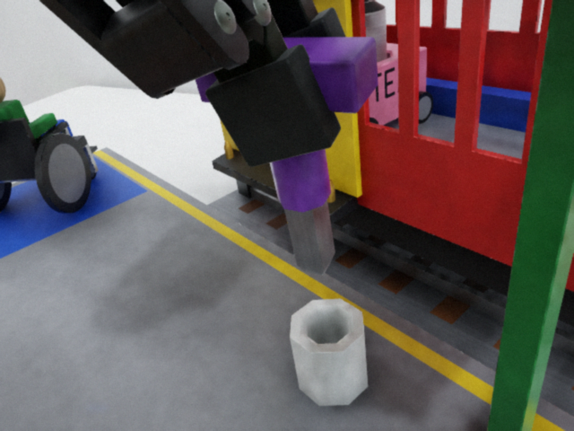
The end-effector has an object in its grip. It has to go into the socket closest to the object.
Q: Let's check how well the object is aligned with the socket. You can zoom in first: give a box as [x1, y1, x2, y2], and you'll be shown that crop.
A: [200, 180, 430, 410]
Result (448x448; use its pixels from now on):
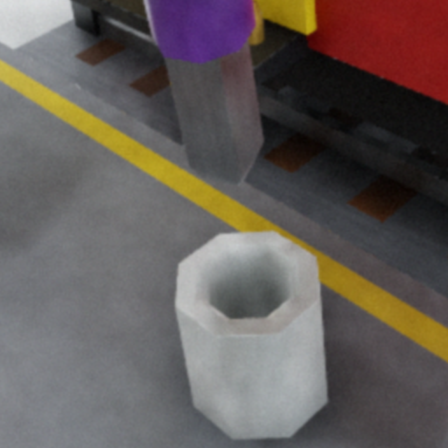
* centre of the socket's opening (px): [246, 279]
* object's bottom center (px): [229, 168]
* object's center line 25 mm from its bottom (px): [202, 25]
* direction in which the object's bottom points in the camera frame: [0.17, 0.77, 0.62]
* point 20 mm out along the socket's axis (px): [234, 180]
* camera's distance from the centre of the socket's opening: 14.5 cm
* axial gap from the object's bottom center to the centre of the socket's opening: 24.0 mm
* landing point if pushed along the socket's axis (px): [245, 290]
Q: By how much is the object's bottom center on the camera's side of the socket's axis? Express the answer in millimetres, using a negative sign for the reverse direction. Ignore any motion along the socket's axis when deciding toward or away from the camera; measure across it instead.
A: 2.2
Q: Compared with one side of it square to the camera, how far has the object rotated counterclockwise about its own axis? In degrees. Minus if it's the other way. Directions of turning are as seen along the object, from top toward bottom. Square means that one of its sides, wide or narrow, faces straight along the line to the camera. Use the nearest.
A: -32
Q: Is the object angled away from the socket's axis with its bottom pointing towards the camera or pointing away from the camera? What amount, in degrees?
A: away, 7 deg
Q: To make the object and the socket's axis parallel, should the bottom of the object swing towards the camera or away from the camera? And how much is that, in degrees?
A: towards, 7 deg
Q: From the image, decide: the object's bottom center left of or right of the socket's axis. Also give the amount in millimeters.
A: left, 0.5 mm
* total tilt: 7 deg
